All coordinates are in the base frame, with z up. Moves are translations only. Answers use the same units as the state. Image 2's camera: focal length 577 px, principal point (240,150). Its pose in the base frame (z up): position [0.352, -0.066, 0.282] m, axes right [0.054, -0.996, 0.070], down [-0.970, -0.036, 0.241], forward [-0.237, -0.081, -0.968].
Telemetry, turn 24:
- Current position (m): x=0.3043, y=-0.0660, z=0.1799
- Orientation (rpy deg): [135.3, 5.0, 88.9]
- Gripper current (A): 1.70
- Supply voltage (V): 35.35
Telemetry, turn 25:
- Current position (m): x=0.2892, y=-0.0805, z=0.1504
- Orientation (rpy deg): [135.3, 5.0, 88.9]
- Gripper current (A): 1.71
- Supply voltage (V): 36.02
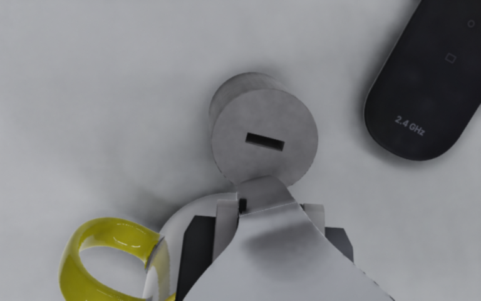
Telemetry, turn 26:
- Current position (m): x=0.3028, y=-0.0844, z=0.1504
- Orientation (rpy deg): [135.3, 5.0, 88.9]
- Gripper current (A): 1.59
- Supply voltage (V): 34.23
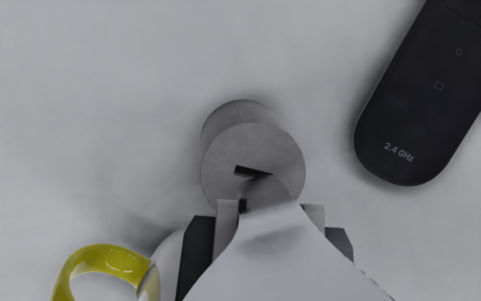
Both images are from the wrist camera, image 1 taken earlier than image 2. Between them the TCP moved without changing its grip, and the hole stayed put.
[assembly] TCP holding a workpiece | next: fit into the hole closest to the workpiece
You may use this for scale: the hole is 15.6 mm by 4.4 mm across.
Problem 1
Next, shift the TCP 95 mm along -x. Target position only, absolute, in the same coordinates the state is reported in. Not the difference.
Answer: x=0.2078, y=-0.0844, z=0.1504
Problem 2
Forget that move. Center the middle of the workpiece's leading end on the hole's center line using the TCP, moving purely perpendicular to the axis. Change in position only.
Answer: x=0.0028, y=0.0013, z=0.0000
